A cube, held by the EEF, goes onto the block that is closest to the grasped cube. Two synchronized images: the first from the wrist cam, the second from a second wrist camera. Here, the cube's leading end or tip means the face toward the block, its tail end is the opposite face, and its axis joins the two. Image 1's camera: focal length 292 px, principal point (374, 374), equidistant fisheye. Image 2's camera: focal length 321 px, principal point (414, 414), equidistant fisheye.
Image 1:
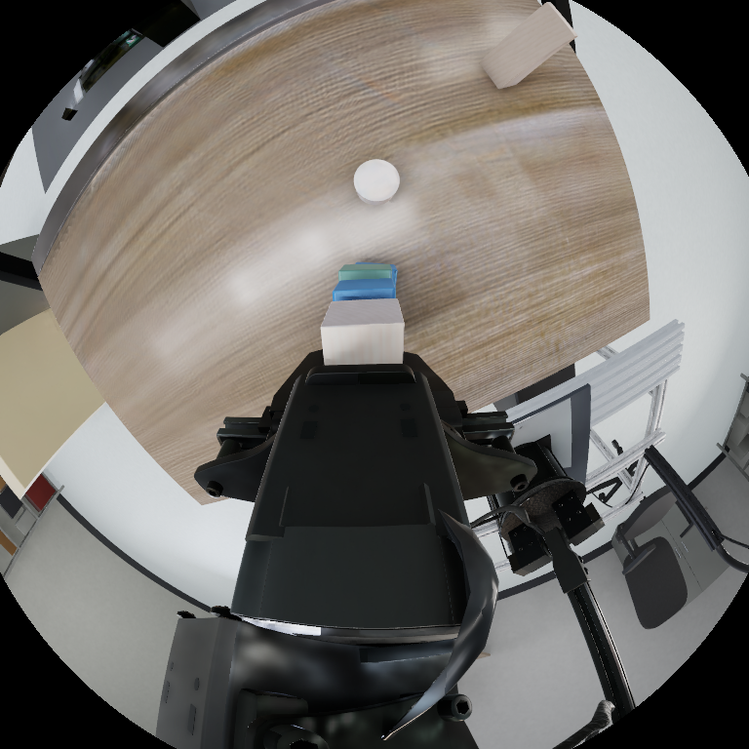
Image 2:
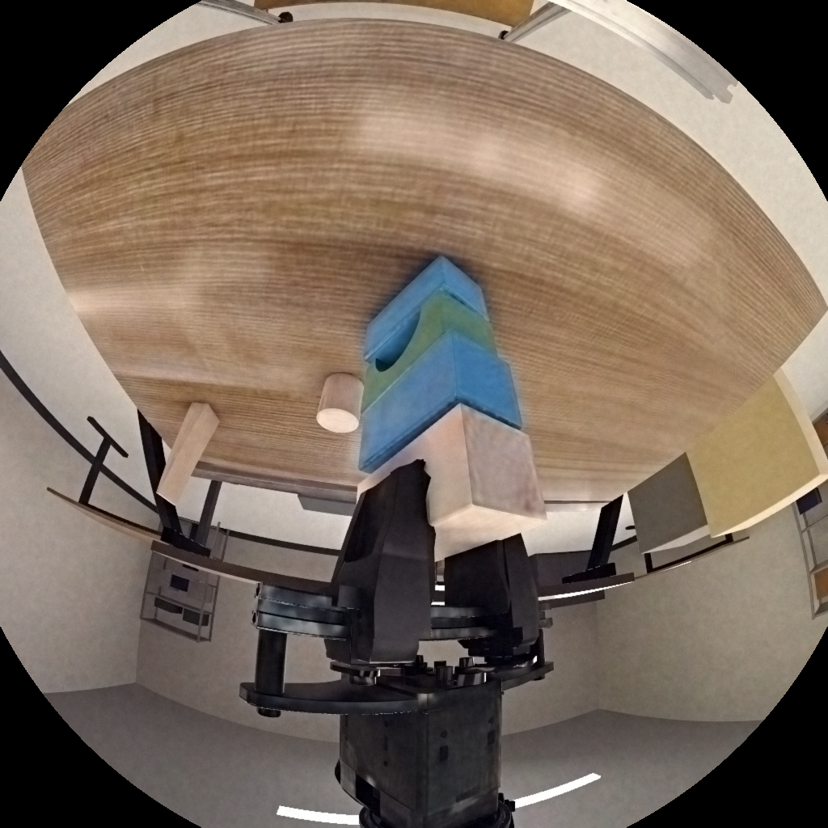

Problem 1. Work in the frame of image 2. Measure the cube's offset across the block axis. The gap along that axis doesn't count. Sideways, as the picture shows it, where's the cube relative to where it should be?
Too far right
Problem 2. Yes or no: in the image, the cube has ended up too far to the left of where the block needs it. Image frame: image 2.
No
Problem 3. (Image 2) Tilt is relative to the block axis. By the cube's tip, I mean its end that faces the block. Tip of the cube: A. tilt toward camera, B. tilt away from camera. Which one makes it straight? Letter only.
A
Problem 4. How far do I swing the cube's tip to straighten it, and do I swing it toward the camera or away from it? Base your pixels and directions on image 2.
3°, toward the camera
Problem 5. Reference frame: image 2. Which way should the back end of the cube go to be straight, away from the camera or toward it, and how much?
Away from the camera, 3 degrees.
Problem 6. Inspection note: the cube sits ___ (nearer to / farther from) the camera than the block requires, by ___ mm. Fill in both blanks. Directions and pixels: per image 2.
Nearer to, 2 mm
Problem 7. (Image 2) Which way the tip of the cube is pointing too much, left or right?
It points too much to the left.
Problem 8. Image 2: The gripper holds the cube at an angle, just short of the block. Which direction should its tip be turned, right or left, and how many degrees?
Right, 3 degrees
